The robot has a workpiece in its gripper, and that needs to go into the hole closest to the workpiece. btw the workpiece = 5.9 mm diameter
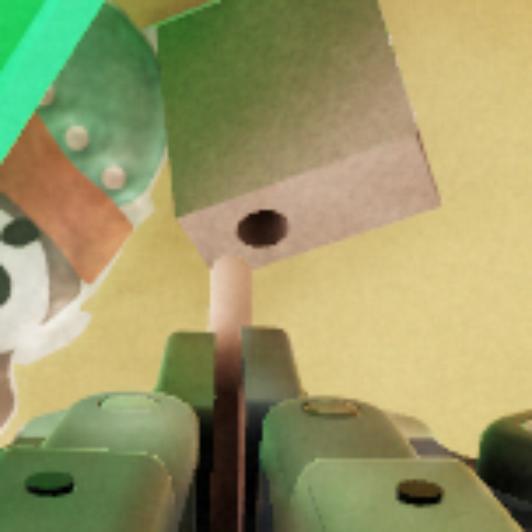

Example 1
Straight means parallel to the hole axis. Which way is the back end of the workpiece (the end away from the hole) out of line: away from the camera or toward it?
Toward it
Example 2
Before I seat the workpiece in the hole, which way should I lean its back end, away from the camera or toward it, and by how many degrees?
Away from the camera, by 2 degrees.
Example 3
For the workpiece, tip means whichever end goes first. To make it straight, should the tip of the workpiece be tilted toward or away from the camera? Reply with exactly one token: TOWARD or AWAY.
TOWARD
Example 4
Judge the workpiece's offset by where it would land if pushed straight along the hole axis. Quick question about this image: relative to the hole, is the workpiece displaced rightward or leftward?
It's displaced leftward.
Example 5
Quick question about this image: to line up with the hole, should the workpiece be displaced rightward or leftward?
It should be displaced rightward.
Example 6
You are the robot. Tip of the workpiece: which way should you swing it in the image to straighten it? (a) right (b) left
b
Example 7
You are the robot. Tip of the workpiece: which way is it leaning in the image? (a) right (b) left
a
